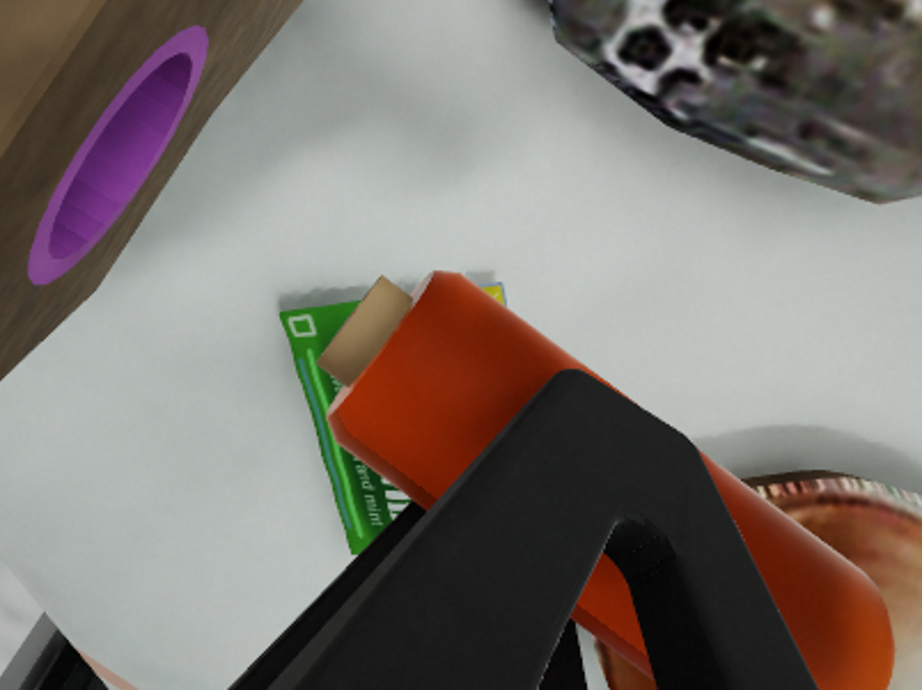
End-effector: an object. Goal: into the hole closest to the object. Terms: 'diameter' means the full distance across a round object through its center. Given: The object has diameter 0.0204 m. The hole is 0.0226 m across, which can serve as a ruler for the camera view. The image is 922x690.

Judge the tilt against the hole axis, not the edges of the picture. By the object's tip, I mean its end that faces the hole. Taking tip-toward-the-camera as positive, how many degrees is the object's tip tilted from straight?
-5 degrees
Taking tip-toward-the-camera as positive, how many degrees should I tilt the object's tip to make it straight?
5 degrees
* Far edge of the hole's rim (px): x=144, y=171
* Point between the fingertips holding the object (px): x=555, y=456
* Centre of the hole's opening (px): x=124, y=157
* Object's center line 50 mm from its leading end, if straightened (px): x=756, y=575
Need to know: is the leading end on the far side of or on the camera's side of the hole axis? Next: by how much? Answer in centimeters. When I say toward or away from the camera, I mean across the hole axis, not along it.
Far side, 0.2 cm
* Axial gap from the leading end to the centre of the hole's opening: 2.6 cm
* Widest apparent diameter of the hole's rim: 246 px
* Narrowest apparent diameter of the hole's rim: 58 px
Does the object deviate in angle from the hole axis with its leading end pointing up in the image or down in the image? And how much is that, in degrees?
Up, 4°
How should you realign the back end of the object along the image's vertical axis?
Tilt it up
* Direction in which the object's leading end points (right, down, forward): [-0.80, -0.60, 0.02]
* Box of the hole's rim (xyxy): [48, 52, 192, 259]
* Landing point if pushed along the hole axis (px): x=120, y=174
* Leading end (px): x=348, y=318
